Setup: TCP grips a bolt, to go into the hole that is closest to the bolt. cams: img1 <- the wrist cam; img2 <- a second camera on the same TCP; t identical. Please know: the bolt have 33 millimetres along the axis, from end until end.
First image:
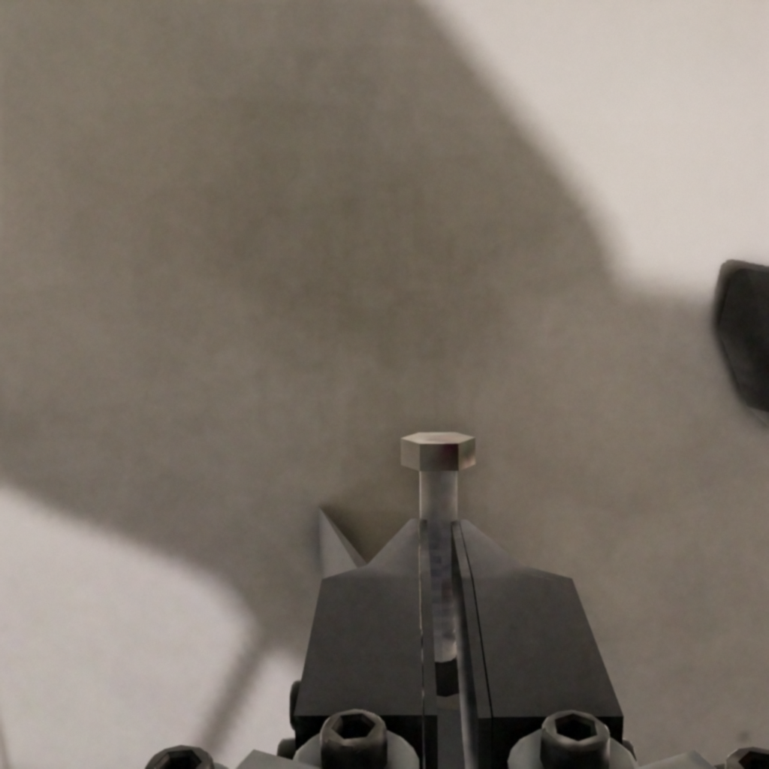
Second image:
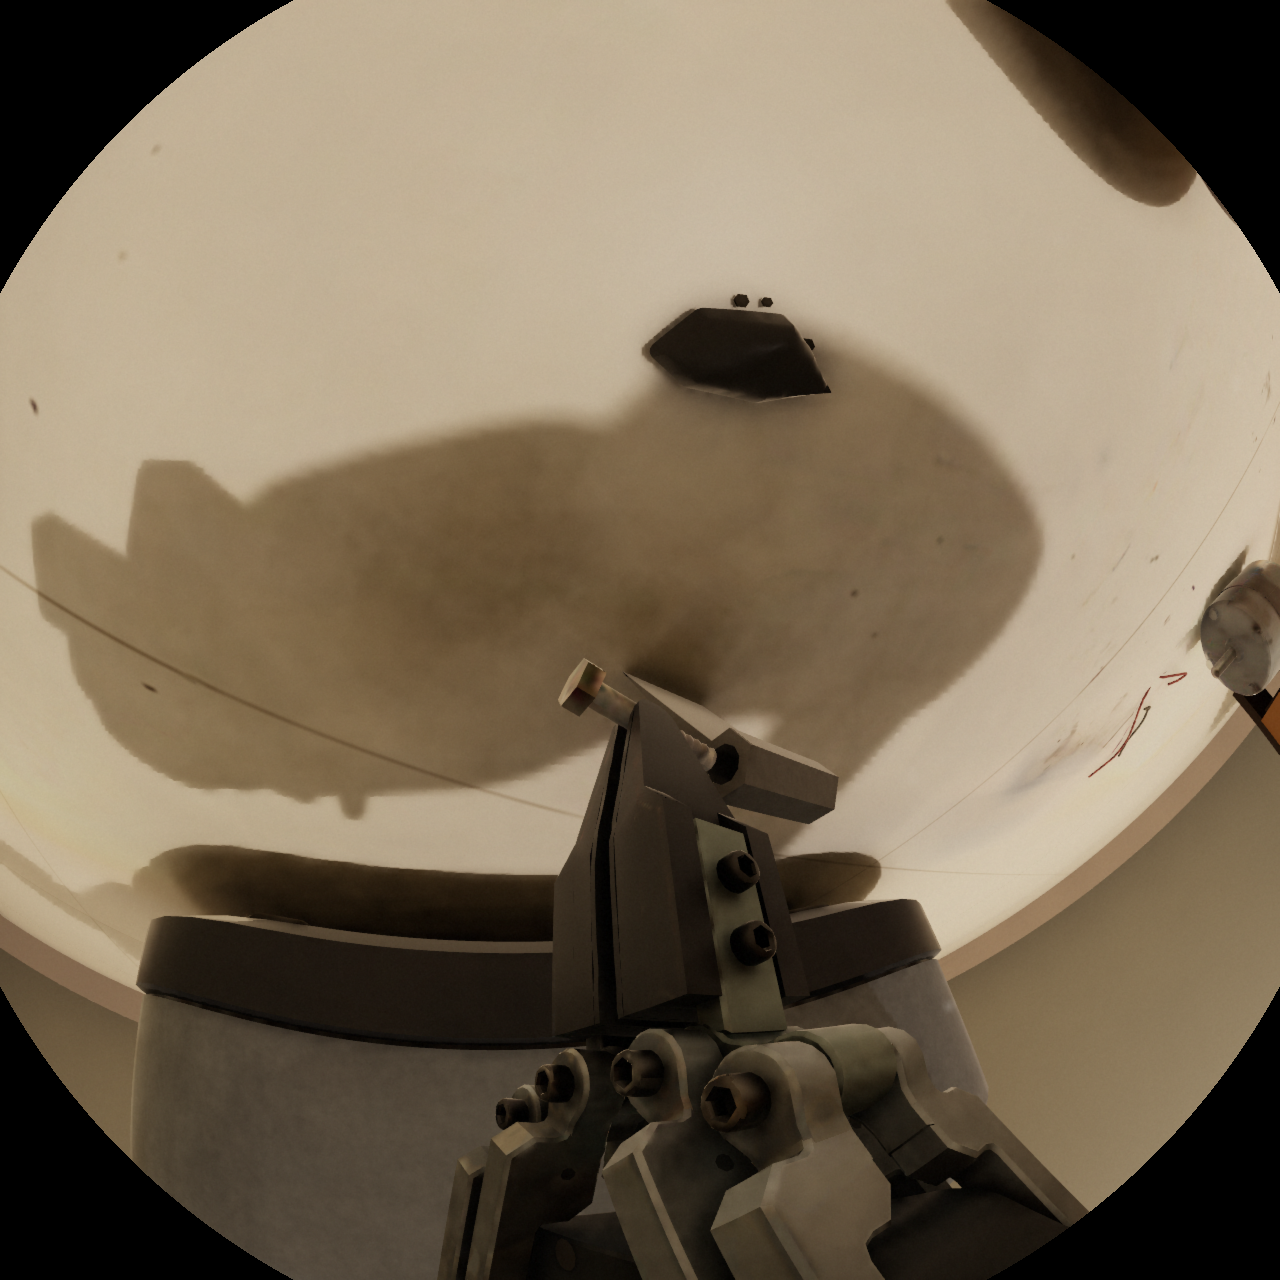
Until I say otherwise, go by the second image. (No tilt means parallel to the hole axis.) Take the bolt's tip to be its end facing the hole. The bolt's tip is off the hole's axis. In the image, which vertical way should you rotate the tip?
Up
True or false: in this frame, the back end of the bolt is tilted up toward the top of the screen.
True
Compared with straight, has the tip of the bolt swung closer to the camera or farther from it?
closer
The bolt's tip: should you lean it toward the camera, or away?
away
